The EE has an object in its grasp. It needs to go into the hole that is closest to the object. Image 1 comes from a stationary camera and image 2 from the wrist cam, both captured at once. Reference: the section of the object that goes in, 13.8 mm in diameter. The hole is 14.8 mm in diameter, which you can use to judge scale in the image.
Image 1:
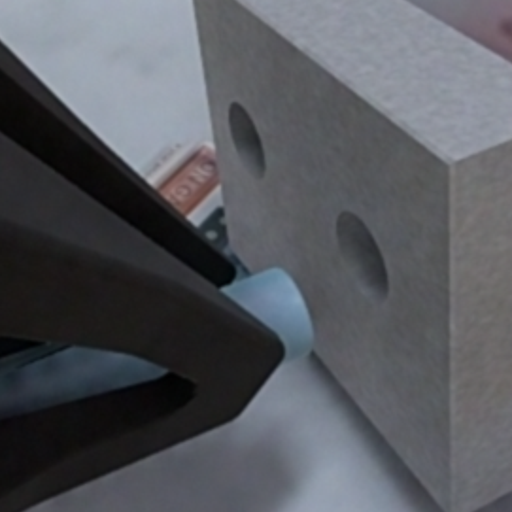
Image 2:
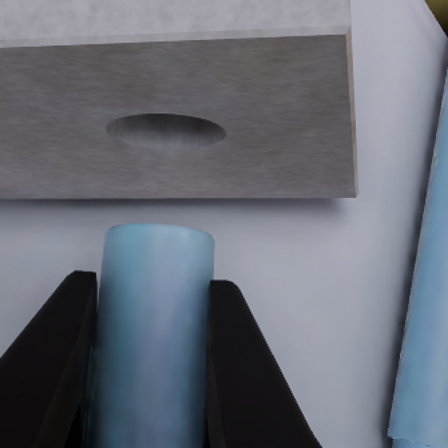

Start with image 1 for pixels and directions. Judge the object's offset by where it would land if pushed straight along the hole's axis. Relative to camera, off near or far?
Far

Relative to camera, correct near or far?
Near

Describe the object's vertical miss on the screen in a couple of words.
Too far down
